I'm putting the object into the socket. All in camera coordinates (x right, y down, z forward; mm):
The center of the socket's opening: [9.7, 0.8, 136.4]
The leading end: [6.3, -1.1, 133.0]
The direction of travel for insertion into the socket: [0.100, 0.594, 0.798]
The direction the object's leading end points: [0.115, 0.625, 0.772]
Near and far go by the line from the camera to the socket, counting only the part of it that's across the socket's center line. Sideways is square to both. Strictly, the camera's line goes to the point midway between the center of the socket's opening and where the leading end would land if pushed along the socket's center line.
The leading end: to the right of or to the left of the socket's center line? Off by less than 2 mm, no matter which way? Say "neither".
Left
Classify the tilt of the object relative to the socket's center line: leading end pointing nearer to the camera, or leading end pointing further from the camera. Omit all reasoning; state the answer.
Nearer
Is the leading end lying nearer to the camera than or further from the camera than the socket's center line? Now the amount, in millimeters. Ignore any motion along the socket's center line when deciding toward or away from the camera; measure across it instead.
Nearer, 0.4 mm
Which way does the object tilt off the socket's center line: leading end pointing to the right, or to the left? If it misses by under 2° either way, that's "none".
none
